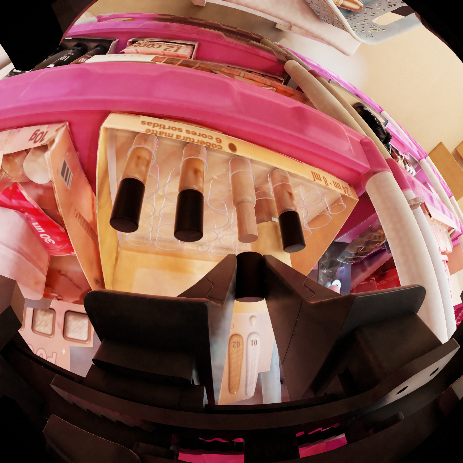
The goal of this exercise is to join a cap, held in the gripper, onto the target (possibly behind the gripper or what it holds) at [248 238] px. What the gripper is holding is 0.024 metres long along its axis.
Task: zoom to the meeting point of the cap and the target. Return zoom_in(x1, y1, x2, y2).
zoom_in(180, 190, 300, 310)
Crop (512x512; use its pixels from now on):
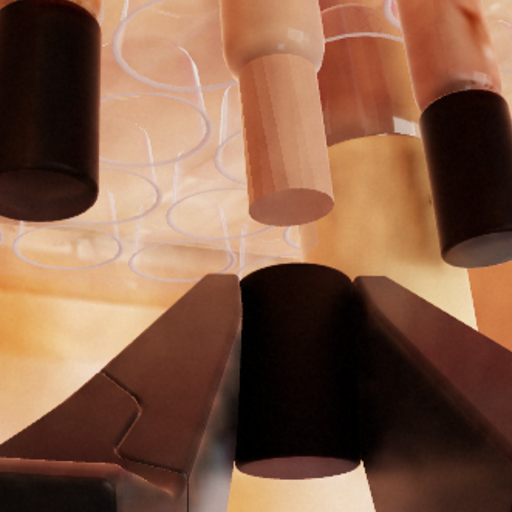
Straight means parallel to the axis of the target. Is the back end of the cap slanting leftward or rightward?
It slants leftward.
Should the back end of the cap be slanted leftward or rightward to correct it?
It should be slanted rightward.
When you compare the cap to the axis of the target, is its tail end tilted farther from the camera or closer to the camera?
closer
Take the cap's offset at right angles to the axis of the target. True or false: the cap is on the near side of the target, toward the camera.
False
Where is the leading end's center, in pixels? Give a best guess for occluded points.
(295, 285)
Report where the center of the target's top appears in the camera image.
(291, 208)
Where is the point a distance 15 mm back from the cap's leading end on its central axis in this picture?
(297, 399)
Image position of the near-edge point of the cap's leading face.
(292, 260)
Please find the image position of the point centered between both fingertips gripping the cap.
(285, 315)
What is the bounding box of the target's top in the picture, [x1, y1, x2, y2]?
[248, 188, 333, 226]
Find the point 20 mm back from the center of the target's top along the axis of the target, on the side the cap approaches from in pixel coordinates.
(306, 358)
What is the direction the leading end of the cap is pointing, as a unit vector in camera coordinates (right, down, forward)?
[0.01, -0.86, 0.51]
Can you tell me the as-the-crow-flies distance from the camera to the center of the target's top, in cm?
11.2 cm
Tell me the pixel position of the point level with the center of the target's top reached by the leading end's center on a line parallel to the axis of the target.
(288, 218)
